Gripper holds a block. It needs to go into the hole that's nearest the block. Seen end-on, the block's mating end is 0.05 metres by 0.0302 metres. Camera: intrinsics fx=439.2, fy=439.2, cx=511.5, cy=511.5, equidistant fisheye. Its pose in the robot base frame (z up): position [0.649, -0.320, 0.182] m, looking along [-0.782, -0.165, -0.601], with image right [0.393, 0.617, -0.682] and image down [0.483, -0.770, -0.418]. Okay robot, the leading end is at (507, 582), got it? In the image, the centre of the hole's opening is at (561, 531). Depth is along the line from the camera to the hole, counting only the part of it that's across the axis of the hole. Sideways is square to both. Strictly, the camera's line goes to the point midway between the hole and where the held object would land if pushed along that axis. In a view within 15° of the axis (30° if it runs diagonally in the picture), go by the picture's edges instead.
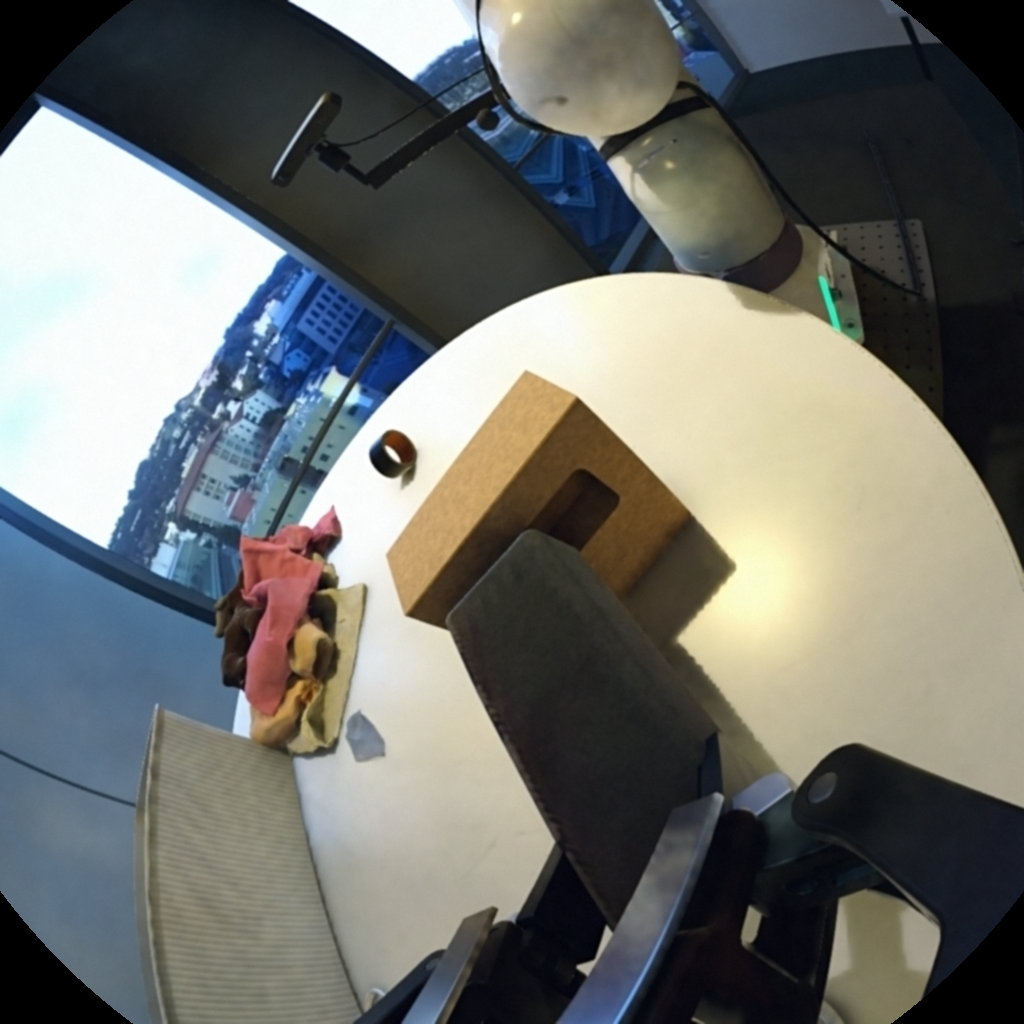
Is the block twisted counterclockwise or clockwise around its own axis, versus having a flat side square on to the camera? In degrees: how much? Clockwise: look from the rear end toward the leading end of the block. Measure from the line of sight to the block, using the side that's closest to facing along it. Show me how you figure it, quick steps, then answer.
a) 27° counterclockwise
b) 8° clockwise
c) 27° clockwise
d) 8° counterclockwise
Across its leading end, its midline runs from (469, 623) to (549, 535)
Square to the camera, that would run from (453, 614) to (561, 549)
So it's rolled about 27° counterclockwise
=> a
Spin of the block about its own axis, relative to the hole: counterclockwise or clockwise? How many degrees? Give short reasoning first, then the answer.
Across its leading end, its midline runs from (469, 623) to (549, 535)
Matched to the hole, that would run from (468, 623) to (550, 536)
So it's rolled about 2° counterclockwise
=> counterclockwise, 2°
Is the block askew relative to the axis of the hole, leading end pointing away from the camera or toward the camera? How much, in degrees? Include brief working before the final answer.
If it were straight, the block would be seen about 46° from end-on
It's seen about 53° from end-on
Its rear end leans 53 - 46 = 7° away from the camera, so its leading end points toward the camera
=> toward, 7°
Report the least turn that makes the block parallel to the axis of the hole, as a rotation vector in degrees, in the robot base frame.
[0, -6, 4]
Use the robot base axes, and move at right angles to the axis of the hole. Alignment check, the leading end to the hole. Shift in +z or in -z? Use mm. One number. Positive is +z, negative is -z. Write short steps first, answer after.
Move right ≈ 27.7 mm, along [0.00, 0.96, -0.29]
Move away from the camera ≈ 6.7 mm, along [0.00, -0.29, -0.96]
z: 27.7 × -0.29 + 6.7 × -0.96 = -14.5 mm
=> -14.5
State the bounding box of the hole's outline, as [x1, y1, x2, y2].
[494, 461, 623, 591]
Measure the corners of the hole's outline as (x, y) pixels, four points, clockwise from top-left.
(579, 461), (623, 499), (546, 591), (494, 566)
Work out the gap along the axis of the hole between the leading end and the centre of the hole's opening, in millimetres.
10.2 mm
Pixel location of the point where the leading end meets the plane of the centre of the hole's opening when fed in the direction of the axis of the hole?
(497, 566)
